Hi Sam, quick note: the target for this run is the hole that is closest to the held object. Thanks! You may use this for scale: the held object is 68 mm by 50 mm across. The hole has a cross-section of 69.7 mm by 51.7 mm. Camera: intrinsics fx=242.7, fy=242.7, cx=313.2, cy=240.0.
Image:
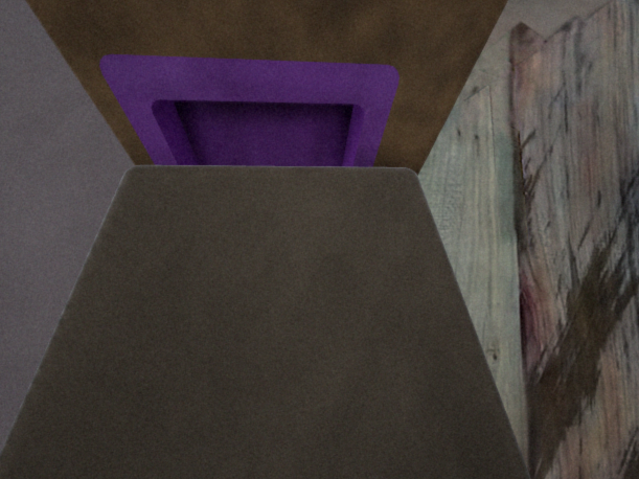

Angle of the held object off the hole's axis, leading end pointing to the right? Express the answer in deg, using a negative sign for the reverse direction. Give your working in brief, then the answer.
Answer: Leading end at (284,251)
30 mm back along its center line: (285,367)
If it were straight, that would be at (285,366)
The difference has a component of 0.7 px to the right
At about 4.5 px/mm, that's 0.7 / 4.5 = 0.2 mm
Its rear end leans asin(0.2 / 30) = 0° that way
Answer: 0
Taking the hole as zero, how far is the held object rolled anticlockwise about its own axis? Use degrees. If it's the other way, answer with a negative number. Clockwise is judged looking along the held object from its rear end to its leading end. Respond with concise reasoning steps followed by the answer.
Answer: Across its leading end, its midline runs from (196,253) to (367,249)
Matched to the hole, that would run from (197,253) to (367,248)
So it's rolled about 1° clockwise
Answer: -1
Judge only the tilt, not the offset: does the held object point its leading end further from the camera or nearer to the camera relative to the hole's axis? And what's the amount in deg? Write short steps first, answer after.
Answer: If it were straight, the held object would be seen about 58° from end-on
It's seen about 63° from end-on
Its rear end leans 63 - 58 = 5° further from the camera, so its leading end points nearer to the camera
Answer: nearer, 5°
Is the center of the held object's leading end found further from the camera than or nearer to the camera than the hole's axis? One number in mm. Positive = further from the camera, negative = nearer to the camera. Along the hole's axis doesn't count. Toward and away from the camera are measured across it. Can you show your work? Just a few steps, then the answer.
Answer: Leading end at (284,251), hole at (272,204)
Gap along the axis ≈ 22.7 mm
Pushed straight in, it lands at (284,195)
Its miss has a component of 9.1 px nearer to the camera
Scale that way ≈ 2.03 px/mm
Offset = 9.1 / 2.03 = 4.5 mm
Answer: -4.5
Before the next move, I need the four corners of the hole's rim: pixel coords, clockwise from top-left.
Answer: (145,99), (367,104), (333,253), (222,256)
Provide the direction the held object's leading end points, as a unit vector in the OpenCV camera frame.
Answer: [-0.06, -0.87, 0.49]
